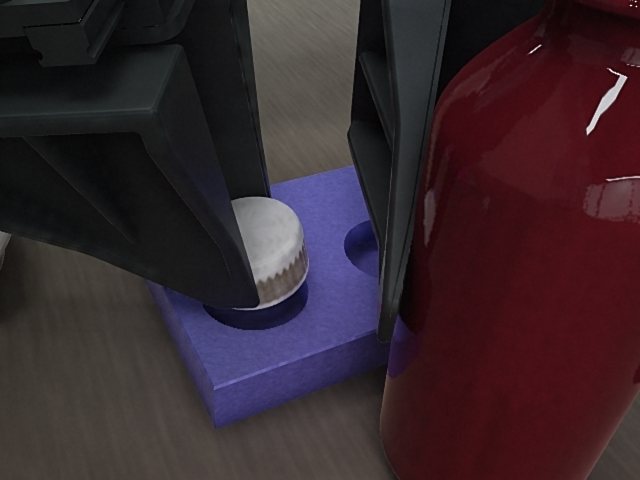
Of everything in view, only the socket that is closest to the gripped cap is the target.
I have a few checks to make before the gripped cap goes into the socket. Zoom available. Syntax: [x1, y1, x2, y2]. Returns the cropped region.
[210, 200, 420, 410]
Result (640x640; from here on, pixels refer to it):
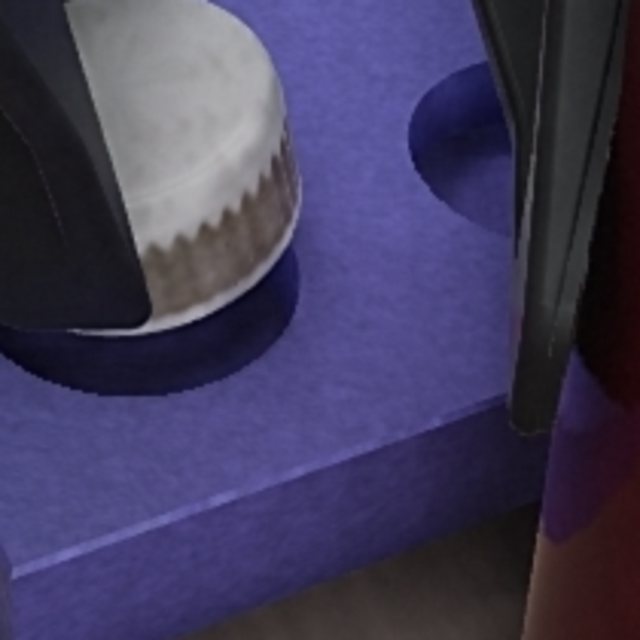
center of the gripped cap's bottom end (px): (139,210)
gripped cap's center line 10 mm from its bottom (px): (119,134)
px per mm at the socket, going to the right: 10.8
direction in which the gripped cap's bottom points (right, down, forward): [0.11, 0.71, 0.70]
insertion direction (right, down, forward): [-0.06, 0.78, 0.63]
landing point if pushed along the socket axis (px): (138,257)
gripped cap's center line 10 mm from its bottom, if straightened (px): (139,126)

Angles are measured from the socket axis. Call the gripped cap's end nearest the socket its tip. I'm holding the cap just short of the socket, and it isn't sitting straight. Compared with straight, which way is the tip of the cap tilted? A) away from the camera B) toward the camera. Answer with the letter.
A

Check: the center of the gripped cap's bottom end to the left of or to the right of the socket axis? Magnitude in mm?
0.4 mm right

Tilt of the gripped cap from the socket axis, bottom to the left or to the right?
right

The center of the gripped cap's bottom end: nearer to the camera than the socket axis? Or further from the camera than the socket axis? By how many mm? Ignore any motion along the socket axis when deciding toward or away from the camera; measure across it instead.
2.5 mm further

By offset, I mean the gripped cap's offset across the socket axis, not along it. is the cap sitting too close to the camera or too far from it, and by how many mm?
too far from the camera, 2.5 mm
